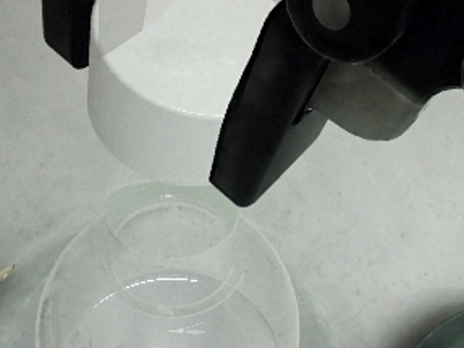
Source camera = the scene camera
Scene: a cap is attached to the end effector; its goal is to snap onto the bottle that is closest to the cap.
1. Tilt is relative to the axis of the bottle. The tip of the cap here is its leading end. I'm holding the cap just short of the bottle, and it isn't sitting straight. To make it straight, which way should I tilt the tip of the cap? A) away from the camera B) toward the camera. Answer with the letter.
B
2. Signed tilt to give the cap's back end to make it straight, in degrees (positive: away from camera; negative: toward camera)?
+2.7°
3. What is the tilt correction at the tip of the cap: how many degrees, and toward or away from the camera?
2.7° toward the camera
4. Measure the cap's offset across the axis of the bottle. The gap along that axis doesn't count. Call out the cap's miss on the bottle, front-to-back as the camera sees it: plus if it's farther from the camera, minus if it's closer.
+1.7 mm
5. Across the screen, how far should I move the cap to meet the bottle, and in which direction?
1.2 mm to the left
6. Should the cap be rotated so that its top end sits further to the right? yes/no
no
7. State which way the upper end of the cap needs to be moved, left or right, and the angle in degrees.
Left, 7.4 degrees
